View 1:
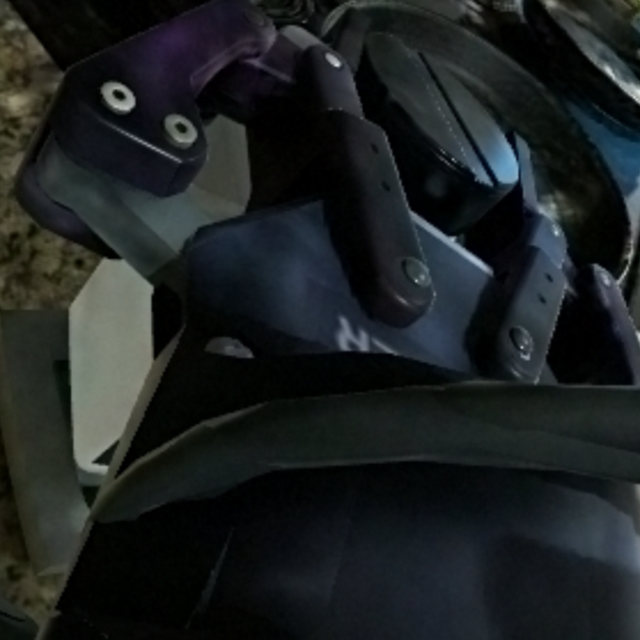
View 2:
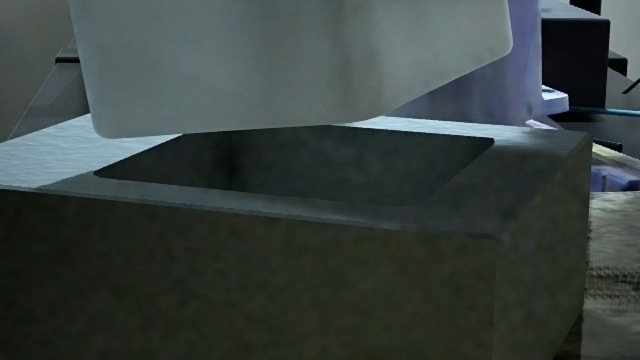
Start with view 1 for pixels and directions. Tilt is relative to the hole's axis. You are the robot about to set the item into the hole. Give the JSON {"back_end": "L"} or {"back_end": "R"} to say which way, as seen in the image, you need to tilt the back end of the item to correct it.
{"back_end": "L"}
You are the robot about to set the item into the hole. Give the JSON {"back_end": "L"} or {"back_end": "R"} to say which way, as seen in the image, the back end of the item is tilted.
{"back_end": "R"}
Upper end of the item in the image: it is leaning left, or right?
right
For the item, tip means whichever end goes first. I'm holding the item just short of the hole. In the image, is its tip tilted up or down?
Down
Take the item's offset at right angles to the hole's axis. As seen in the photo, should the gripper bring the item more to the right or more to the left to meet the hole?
It should bring it more to the right.
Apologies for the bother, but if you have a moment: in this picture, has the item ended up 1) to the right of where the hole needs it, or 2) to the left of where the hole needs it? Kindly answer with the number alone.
2
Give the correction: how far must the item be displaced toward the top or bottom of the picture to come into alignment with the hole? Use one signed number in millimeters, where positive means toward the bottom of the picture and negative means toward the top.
+2.1 mm
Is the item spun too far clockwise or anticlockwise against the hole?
clockwise
